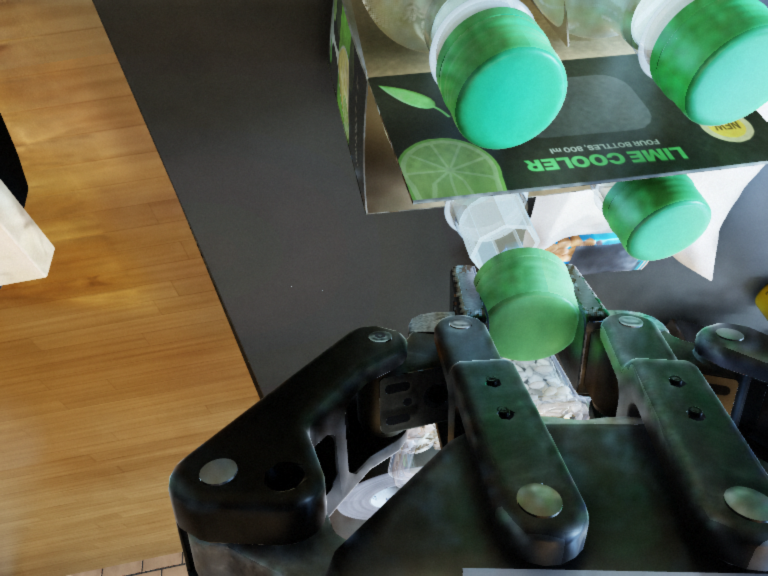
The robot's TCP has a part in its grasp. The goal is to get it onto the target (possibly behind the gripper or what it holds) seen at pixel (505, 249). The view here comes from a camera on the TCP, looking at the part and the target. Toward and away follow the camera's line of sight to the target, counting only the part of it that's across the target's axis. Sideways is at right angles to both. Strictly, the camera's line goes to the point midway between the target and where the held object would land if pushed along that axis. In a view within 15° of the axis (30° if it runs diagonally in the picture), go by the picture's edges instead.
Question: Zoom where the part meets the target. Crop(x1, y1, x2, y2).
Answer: crop(400, 200, 570, 370)
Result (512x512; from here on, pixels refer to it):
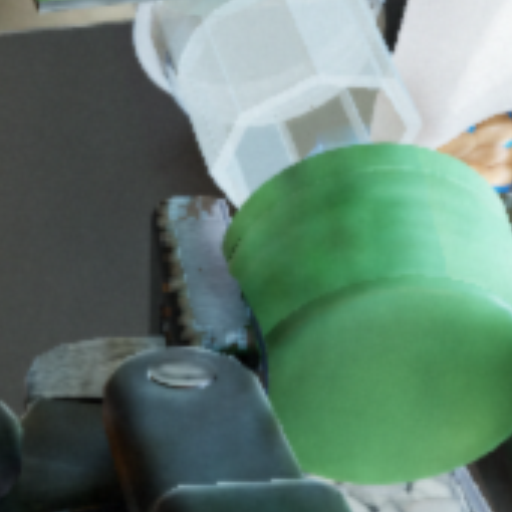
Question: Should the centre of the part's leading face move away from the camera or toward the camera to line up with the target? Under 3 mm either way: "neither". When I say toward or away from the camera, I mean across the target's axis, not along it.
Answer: neither
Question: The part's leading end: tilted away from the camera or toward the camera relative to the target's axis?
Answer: Away
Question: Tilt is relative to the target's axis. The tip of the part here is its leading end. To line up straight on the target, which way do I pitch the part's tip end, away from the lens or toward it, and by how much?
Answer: Toward the lens, 13°
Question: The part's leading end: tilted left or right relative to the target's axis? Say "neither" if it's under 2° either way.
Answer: Right
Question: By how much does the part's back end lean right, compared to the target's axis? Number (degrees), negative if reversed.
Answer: -7
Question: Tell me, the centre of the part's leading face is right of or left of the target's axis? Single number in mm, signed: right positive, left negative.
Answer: 0
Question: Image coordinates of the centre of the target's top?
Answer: (316, 148)
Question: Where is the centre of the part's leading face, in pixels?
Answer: (362, 255)
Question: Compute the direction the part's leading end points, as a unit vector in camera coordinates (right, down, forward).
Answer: [0.03, -0.66, 0.75]
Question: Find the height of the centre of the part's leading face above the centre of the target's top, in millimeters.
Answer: 14 mm
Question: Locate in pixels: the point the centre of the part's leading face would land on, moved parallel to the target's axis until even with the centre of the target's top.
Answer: (316, 145)
